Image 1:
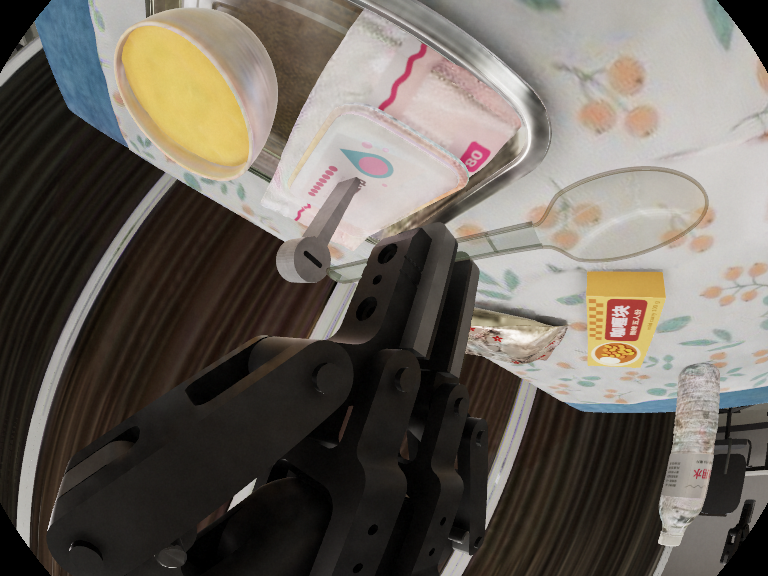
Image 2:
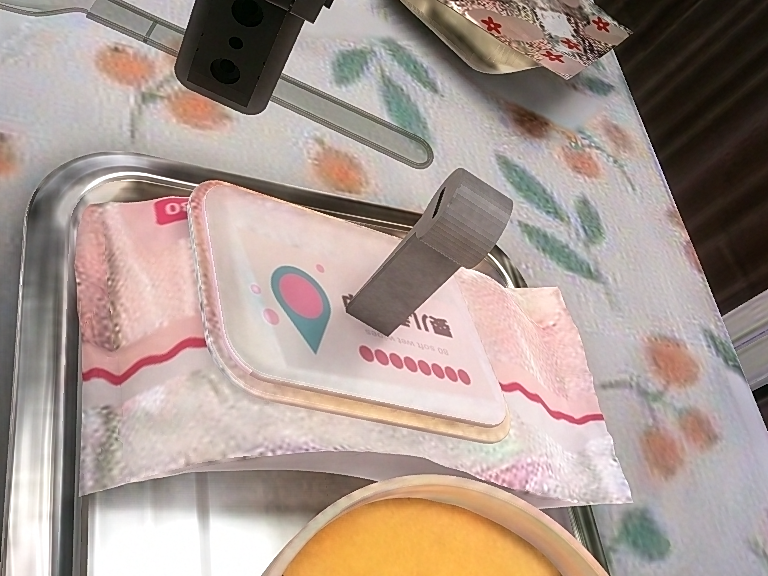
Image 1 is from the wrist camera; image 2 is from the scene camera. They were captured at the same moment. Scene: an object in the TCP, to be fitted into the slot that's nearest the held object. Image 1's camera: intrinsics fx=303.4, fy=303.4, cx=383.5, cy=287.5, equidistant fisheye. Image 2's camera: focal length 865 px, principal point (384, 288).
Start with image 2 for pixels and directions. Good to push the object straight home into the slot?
No. Swing the object's rear end 8° up in the image, pivoting on its leading end. Shift the object 8.1 mm down in the image and 4.2 mm closer to the camera. Then guide it straight in.

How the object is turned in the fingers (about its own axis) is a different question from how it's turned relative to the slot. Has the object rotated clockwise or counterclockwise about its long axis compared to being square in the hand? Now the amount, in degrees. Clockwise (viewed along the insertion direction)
2° clockwise
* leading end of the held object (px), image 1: (330, 277)
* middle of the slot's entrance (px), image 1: (313, 259)
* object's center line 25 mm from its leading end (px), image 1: (370, 267)
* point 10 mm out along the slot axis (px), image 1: (327, 258)
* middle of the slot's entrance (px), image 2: (438, 202)
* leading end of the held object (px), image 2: (432, 159)
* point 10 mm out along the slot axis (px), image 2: (404, 181)
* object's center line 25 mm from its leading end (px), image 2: (340, 118)
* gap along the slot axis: 6.3 mm
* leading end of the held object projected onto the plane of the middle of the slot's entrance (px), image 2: (453, 173)
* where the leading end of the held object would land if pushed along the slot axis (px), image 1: (321, 277)

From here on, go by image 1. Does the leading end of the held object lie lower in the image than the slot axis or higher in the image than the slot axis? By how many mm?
7.8 mm lower
